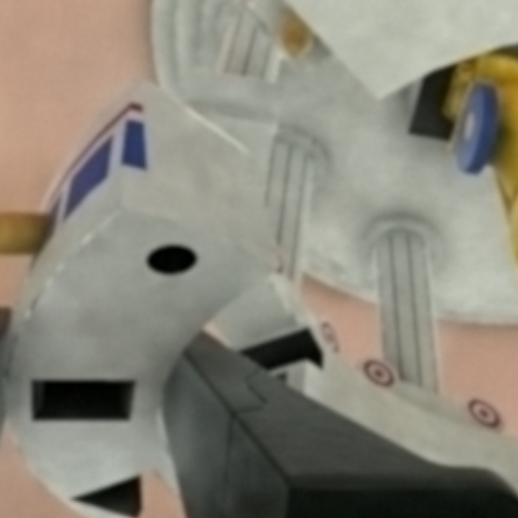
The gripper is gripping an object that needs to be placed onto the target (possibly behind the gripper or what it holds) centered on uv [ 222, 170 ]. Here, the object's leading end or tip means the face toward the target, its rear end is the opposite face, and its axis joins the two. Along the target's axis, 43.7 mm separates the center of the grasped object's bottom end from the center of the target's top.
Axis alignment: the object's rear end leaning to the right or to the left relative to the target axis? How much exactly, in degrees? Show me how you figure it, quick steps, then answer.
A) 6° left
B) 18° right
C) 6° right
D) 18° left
Leading end at (123, 275)
20 mm back along its center line: (126, 365)
If it were straight, that would be at (97, 345)
The difference has a component of 33.4 px to the right
At about 5.36 px/mm, that's 33.4 / 5.36 = 6.2 mm
Its rear end leans asin(6.2 / 20) = 18° that way, so its leading end points to the left
So: B
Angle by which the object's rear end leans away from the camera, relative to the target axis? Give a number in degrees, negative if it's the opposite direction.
12
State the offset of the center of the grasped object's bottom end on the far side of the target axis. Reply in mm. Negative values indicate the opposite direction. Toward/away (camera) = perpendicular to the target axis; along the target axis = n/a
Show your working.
Leading end at (123, 275), target at (222, 170)
Gap along the axis ≈ 43.7 mm
Pushed straight on, it lands at (165, 162)
Its miss has a component of 11.0 px further from the camera
Scale that way ≈ 3.31 px/mm
Offset = 11.0 / 3.31 = 3.3 mm
So: 3.3
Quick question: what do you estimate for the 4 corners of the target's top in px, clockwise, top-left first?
(184, 105), (277, 122), (258, 231), (171, 213)
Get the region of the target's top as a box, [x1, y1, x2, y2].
[171, 105, 277, 231]
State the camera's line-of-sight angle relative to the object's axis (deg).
55
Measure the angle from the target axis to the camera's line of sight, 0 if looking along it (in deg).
34
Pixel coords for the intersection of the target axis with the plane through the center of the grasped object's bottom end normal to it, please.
(192, 286)
